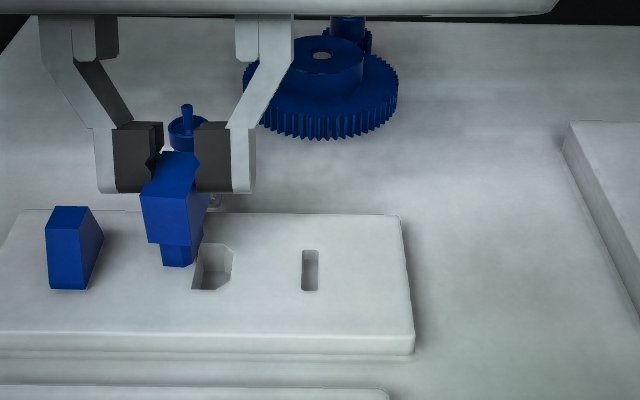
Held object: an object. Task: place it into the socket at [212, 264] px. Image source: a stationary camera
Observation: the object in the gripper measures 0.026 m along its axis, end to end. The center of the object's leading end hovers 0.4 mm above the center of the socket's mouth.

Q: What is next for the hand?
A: Shift the object 7.1 mm to the right and 8.3 mm toward the viewer. Then guide it straight in.
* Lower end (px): (184, 247)
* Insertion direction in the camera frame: [-0.02, 0.79, 0.62]
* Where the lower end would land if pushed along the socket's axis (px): (185, 248)
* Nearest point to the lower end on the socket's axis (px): (212, 263)
